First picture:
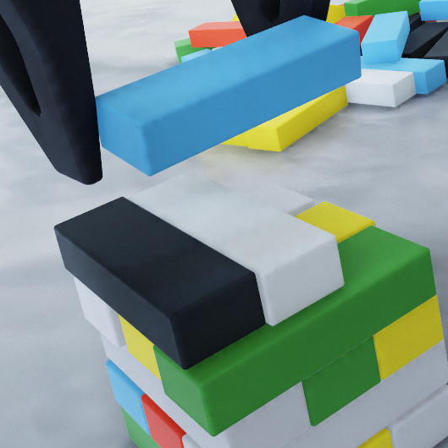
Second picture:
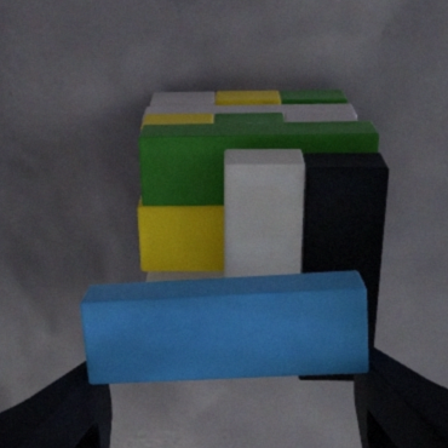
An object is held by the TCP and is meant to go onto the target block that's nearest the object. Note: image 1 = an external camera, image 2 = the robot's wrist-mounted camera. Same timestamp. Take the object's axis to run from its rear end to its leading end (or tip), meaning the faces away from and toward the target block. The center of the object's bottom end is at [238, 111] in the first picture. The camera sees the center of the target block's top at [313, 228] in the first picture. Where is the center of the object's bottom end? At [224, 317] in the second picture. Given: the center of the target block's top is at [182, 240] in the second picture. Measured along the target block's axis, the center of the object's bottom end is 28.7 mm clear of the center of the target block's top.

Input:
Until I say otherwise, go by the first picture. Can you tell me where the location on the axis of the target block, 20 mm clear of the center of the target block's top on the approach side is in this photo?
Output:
[295, 137]
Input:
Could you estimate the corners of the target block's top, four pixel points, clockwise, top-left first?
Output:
[250, 237], [324, 199], [377, 219], [301, 261]
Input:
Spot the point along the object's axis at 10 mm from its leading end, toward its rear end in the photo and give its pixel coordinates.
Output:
[232, 63]
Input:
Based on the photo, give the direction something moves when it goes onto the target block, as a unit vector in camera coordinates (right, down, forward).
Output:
[0.19, 0.94, 0.27]
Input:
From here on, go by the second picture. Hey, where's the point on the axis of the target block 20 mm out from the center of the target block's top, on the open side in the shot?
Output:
[175, 282]
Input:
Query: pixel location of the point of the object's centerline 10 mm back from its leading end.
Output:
[223, 338]
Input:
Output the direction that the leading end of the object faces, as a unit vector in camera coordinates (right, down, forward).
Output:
[0.08, -0.25, 0.97]
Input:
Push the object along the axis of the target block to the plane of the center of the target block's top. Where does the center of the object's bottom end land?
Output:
[225, 251]
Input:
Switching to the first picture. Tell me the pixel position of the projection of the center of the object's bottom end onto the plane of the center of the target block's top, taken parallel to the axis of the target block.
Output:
[266, 244]
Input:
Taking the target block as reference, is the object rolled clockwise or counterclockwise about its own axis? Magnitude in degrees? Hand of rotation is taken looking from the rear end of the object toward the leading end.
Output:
counterclockwise, 3°
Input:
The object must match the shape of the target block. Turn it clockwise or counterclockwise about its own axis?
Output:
clockwise
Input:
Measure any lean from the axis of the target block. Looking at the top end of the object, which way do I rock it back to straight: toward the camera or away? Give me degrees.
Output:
Away from the camera, 8°
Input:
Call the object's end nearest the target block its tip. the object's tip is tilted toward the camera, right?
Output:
no
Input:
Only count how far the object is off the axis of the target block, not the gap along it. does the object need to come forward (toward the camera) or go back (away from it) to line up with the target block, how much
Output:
back, 2.8 mm
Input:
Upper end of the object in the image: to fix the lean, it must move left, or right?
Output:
left
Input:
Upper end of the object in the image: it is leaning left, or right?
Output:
right
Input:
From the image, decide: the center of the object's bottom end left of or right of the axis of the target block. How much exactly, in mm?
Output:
left, 9.9 mm
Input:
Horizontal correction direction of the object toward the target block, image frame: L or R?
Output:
R
